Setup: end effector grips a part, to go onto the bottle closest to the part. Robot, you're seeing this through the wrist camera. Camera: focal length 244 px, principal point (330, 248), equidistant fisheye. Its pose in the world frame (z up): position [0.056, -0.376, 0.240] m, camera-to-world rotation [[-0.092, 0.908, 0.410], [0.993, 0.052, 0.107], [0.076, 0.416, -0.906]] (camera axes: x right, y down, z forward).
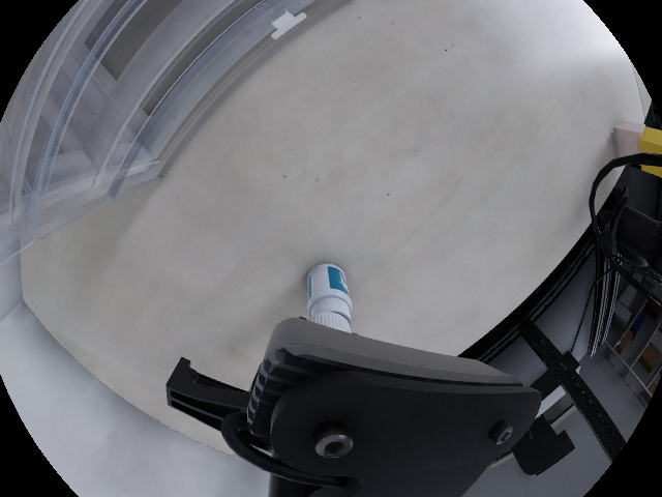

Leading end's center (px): (326, 329)
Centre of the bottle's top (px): (331, 326)
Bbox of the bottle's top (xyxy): [311, 310, 351, 339]
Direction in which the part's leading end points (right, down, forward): [-0.07, -0.37, 0.93]
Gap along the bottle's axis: 1.4 mm
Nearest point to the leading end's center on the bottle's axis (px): (331, 327)
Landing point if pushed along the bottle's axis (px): (326, 328)
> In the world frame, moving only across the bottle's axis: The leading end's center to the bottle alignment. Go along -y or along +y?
+y
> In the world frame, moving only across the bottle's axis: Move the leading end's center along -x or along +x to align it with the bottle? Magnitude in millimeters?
-x, 2.7 mm
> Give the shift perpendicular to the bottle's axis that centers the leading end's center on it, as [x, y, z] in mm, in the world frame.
[-2.7, 3.9, 0.0]
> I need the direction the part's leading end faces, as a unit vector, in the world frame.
[0.05, 0.02, -1.00]
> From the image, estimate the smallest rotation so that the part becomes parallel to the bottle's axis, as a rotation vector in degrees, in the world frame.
[-1, 3, 0]
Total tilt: 3 degrees
